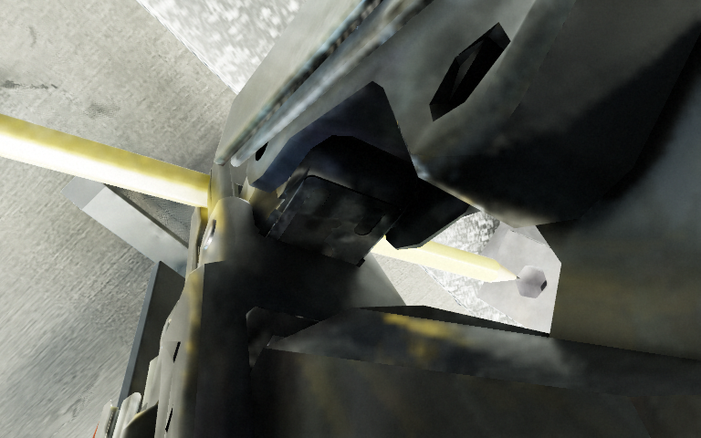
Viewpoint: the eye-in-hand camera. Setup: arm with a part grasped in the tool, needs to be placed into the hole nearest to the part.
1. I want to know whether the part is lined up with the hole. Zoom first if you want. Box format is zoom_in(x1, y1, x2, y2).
zoom_in(450, 220, 570, 340)
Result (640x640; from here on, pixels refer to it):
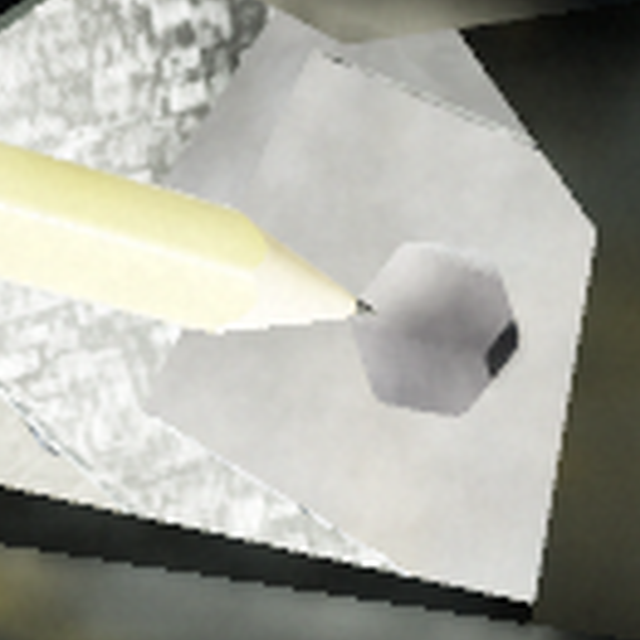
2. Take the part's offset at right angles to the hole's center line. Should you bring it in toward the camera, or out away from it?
In toward the camera
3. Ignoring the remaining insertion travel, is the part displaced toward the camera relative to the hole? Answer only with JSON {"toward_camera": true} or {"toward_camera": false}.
{"toward_camera": false}
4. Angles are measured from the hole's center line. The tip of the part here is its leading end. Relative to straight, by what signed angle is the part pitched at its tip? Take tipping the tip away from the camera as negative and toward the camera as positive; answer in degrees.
+7°
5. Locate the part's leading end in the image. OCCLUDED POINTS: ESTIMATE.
[376, 313]
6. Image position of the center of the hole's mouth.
[432, 327]
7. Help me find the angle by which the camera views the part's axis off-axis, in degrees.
40°
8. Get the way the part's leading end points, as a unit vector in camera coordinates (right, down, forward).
[0.82, 0.24, 0.52]
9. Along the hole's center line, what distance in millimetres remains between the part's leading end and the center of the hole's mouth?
1.6 mm
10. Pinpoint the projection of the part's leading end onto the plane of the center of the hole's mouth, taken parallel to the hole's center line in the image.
[390, 317]
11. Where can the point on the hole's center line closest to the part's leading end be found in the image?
[419, 323]
